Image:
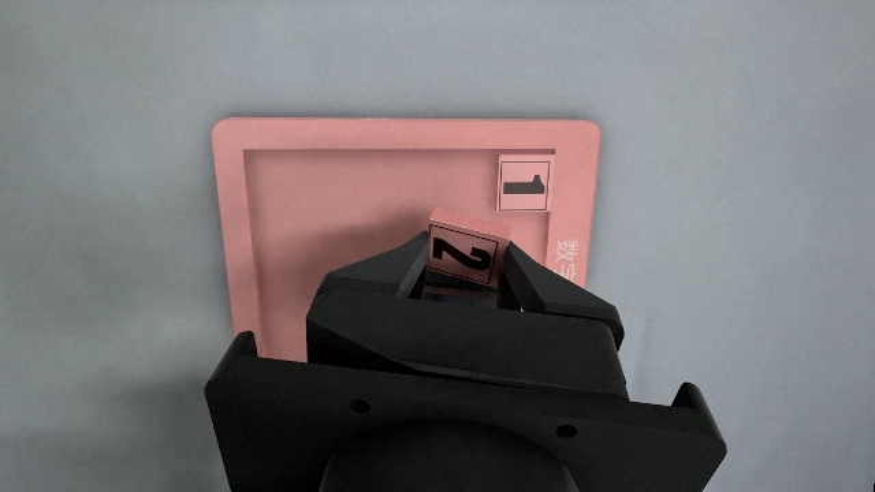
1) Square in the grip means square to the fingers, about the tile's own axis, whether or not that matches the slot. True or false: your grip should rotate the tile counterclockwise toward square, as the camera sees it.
True
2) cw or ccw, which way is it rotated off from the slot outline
cw
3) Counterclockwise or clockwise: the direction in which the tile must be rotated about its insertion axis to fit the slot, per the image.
counterclockwise
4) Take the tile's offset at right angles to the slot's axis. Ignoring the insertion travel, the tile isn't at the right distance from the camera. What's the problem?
It's too close to the camera.
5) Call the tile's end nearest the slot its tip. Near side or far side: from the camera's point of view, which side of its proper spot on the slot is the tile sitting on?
Near side
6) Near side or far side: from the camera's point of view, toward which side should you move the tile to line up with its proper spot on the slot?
Far side
